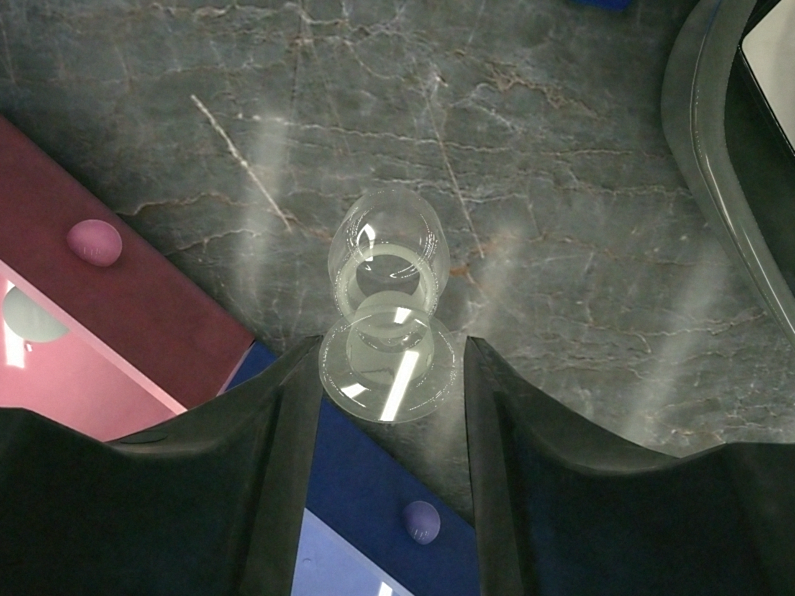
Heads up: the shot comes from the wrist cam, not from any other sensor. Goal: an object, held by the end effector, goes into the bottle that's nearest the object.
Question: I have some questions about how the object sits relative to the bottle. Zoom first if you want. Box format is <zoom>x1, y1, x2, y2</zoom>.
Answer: <zoom>300, 190, 480, 370</zoom>
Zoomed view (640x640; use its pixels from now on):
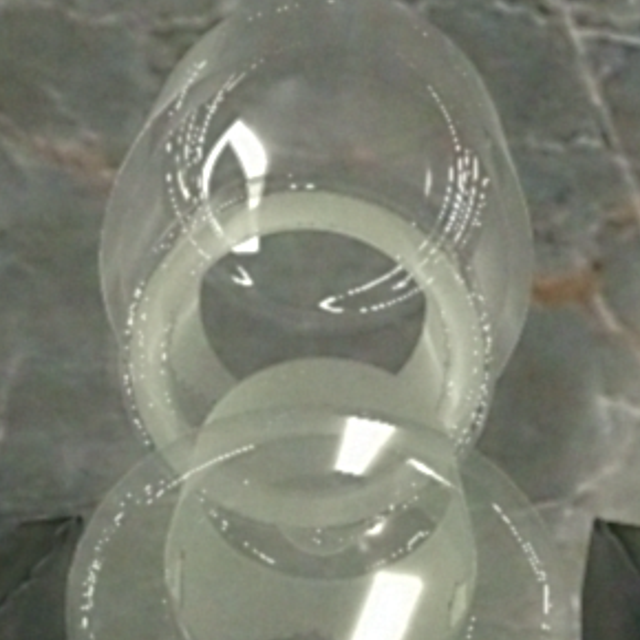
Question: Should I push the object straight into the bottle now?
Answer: Not yet. Swing the object's tail end 10° towards the camera, pivoting on its leading end. Move the object 2.2 mm left and 5.9 mm towards the camera. Then slide it straight in.
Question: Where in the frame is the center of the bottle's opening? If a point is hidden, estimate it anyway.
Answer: (307, 363)
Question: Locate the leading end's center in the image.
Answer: (324, 473)
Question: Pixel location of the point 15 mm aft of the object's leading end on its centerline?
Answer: (320, 574)
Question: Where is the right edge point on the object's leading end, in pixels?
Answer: (456, 482)
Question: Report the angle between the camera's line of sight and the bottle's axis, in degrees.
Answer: 19
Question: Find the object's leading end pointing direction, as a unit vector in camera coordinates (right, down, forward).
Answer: [0.01, -0.49, 0.87]
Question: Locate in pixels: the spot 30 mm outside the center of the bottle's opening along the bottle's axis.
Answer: (295, 492)
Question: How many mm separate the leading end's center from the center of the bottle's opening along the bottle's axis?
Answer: 11.2 mm
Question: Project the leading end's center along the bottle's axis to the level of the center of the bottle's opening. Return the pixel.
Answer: (327, 426)
